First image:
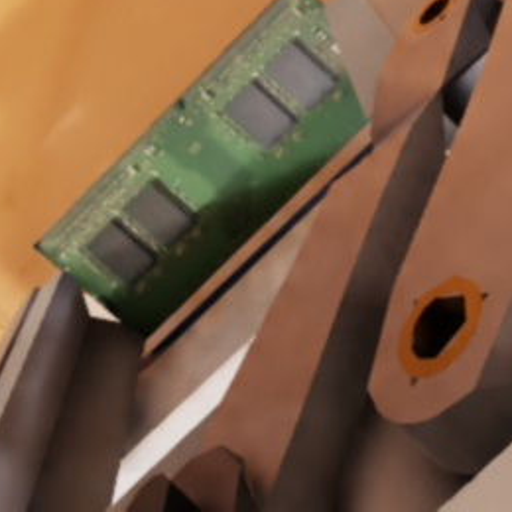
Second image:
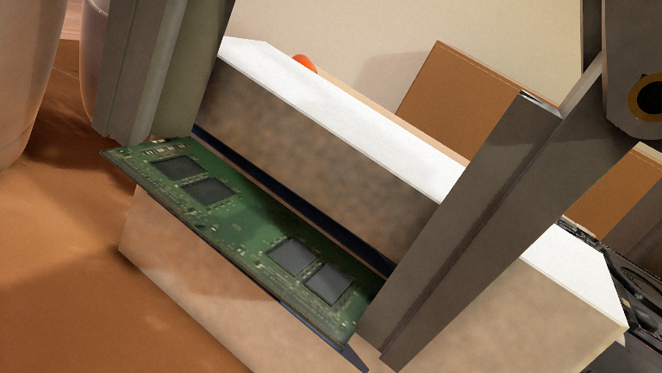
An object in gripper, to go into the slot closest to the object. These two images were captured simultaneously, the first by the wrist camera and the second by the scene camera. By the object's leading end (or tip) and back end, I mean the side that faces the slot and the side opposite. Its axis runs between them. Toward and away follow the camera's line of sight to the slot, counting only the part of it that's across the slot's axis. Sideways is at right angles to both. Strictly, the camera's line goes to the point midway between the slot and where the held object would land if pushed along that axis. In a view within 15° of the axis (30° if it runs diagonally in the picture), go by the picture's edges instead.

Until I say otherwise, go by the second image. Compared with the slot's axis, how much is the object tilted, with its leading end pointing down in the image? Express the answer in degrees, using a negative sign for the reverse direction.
-0.6

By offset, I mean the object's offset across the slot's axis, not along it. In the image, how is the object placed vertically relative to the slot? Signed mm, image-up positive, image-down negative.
-2 mm

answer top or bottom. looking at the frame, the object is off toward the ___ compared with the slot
bottom

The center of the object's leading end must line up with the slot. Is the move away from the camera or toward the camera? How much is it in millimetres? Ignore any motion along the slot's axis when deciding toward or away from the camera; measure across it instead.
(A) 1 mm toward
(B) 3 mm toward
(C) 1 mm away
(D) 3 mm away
A

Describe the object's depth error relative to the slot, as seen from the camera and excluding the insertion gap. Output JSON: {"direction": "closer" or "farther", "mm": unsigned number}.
{"direction": "farther", "mm": 1}

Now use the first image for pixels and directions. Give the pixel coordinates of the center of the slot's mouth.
(287, 227)

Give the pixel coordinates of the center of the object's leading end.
(273, 215)

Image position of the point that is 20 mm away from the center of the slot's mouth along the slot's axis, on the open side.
(210, 155)

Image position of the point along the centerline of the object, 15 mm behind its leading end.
(215, 162)

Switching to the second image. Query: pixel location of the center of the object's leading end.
(280, 204)

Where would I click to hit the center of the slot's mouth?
(286, 193)

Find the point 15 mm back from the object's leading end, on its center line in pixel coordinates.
(247, 221)

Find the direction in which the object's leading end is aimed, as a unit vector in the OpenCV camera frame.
[0.43, -0.23, 0.87]

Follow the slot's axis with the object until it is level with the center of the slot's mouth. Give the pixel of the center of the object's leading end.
(286, 201)

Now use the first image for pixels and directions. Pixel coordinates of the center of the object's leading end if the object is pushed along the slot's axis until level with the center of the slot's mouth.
(283, 225)

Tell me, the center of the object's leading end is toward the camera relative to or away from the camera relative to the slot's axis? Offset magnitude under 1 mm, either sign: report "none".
away

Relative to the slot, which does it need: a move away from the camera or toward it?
toward

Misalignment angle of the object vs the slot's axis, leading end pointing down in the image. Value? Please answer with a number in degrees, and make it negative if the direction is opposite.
-0.7
